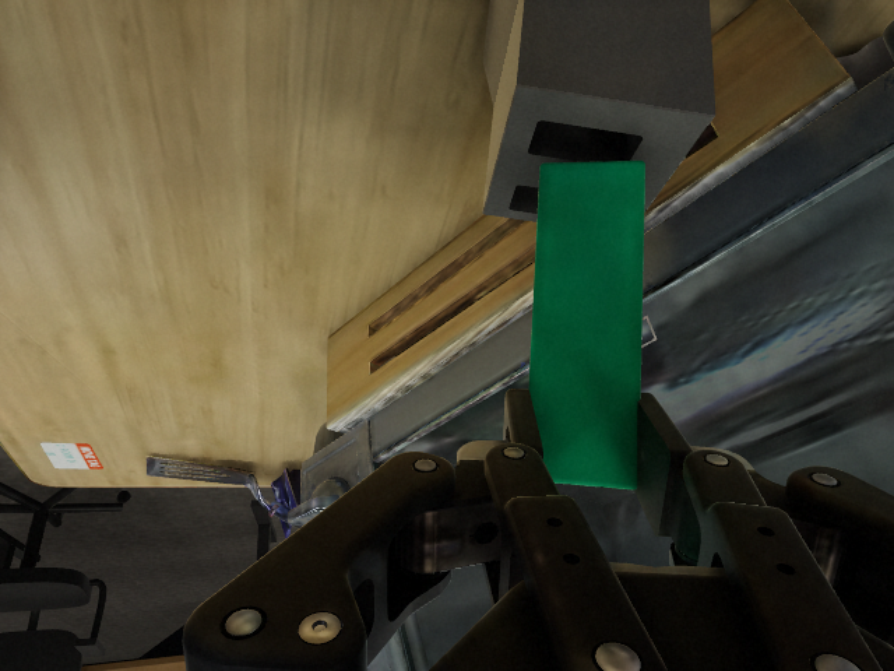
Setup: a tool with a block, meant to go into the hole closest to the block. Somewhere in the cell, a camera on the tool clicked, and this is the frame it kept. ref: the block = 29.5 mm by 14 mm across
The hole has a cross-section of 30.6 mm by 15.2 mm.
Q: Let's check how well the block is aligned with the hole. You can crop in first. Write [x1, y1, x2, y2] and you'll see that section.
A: [340, 10, 850, 520]
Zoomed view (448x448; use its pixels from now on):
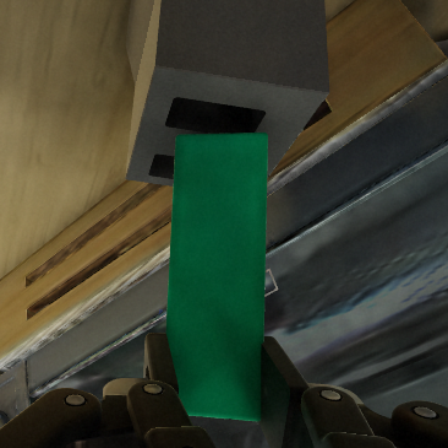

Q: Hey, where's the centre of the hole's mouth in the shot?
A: [213, 119]

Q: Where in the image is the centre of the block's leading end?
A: [220, 141]

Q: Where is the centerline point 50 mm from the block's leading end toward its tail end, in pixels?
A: [215, 287]

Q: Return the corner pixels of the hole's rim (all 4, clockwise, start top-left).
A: [174, 96], [267, 111], [250, 139], [164, 126]

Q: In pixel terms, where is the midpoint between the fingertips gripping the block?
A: [206, 361]

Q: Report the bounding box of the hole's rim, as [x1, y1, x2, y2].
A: [164, 96, 267, 139]

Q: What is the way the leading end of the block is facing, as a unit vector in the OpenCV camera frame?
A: [0.07, -0.98, 0.16]

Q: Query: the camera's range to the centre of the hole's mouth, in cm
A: 19.1 cm

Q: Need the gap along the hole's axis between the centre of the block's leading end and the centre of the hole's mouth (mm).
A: 5.7 mm

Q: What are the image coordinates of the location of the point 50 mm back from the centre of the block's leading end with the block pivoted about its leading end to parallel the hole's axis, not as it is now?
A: [215, 278]

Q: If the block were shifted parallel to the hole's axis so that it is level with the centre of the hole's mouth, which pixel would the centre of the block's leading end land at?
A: [221, 127]

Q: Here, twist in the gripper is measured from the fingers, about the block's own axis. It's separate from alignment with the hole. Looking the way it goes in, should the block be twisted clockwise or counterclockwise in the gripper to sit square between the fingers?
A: It should be twisted clockwise in the gripper.

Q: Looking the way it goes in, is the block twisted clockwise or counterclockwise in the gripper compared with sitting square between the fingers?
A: It's twisted counterclockwise in the gripper.

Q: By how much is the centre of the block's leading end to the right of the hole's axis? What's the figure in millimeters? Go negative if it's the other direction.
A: +2.5

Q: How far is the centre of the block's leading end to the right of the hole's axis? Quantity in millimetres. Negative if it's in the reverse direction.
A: +2.5

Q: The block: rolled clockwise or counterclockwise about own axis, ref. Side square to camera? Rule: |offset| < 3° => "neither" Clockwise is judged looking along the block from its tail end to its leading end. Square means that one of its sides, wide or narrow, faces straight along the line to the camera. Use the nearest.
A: neither

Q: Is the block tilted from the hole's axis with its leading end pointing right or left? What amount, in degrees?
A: 0°

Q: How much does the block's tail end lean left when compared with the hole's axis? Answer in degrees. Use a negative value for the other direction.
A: 0

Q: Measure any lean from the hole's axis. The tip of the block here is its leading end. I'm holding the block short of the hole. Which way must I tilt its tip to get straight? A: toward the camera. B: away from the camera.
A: B

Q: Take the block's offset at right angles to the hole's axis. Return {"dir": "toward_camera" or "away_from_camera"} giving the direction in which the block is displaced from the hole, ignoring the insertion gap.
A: {"dir": "away_from_camera"}

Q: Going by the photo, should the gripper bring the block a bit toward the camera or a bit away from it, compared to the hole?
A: A bit toward the camera, 4.4 mm.

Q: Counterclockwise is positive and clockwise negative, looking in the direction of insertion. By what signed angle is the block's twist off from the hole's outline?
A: +16°

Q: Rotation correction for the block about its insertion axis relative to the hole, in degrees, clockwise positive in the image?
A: +16
